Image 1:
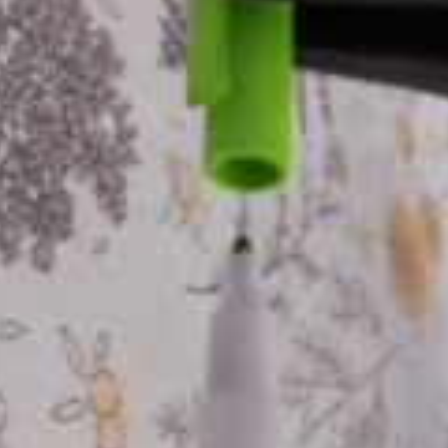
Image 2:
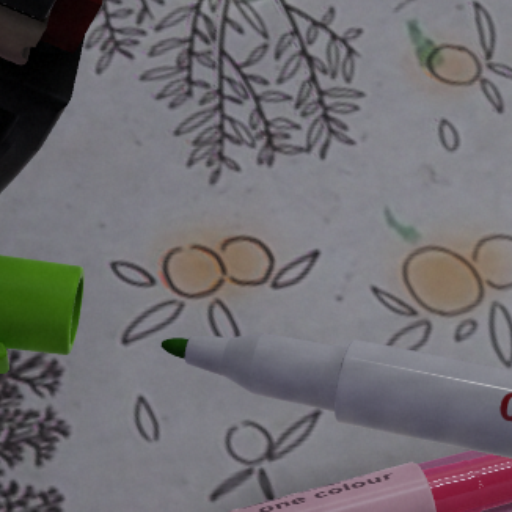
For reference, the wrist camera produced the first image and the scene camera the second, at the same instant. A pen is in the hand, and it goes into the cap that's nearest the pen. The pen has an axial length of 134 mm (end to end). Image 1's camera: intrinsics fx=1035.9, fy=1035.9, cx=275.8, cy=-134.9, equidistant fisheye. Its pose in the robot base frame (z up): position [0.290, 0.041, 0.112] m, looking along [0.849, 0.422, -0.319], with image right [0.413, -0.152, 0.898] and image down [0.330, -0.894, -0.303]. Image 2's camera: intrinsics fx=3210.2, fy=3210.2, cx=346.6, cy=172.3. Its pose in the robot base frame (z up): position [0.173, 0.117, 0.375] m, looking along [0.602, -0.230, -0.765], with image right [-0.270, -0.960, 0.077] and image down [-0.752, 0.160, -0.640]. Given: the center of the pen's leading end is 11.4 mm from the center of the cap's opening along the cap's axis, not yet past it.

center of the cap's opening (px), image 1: (246,172)
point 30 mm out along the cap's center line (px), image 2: (315,342)
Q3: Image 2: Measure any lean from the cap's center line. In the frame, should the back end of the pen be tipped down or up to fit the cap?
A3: up
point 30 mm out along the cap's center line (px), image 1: (238,402)
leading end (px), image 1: (242,234)
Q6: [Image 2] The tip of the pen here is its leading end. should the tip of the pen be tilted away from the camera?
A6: no
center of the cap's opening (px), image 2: (75,310)
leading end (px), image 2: (161,343)
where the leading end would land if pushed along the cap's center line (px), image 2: (69,331)
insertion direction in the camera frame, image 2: [-0.99, -0.13, 0.01]
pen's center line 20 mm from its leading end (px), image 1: (243,385)
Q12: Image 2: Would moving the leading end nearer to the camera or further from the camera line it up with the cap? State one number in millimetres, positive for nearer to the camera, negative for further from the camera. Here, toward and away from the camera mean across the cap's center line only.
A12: -5.3
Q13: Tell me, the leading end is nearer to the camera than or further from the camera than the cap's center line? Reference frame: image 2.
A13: nearer
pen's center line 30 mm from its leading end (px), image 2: (397,391)
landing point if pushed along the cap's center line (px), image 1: (245,150)
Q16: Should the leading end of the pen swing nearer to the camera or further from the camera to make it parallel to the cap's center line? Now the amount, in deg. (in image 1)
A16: nearer, 12°
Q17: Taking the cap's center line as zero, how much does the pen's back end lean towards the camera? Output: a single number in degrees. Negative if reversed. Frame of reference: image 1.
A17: 12
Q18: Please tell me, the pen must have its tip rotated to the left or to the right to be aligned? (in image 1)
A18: To the right.
